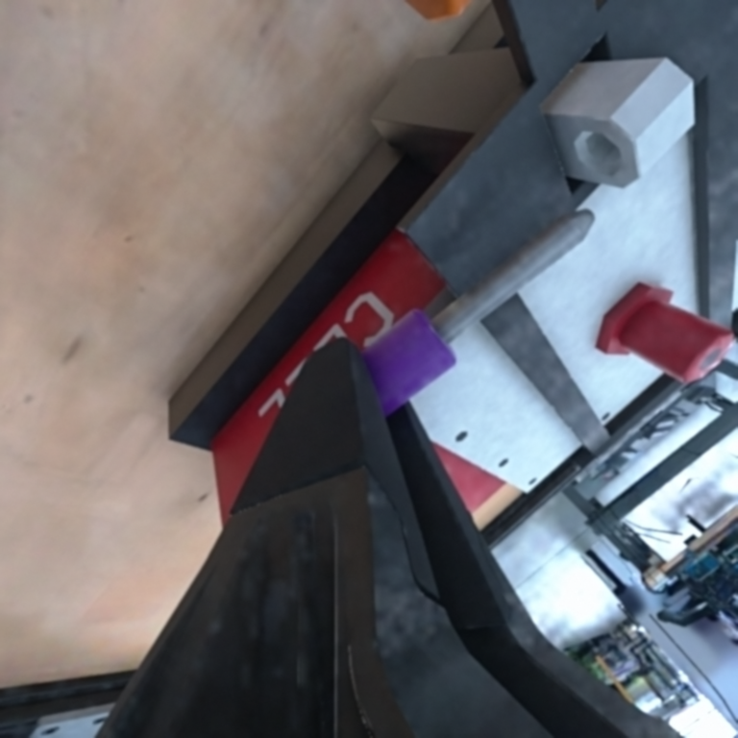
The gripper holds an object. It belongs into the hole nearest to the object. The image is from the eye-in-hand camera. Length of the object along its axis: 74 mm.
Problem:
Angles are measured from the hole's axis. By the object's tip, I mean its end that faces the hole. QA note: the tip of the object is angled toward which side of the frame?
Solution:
Right
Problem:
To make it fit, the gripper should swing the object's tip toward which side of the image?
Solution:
Left
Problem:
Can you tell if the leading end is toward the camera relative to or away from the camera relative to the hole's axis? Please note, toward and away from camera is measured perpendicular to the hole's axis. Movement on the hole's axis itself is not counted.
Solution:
toward
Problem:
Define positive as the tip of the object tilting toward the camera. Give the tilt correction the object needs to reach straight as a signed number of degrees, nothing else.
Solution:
-5
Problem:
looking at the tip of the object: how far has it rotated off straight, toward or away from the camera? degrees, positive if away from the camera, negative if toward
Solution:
-5°
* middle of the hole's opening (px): (598, 154)
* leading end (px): (590, 213)
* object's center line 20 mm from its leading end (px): (496, 287)
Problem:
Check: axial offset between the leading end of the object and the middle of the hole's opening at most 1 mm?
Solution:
no
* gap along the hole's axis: 10.9 mm
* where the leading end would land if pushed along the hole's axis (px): (640, 163)
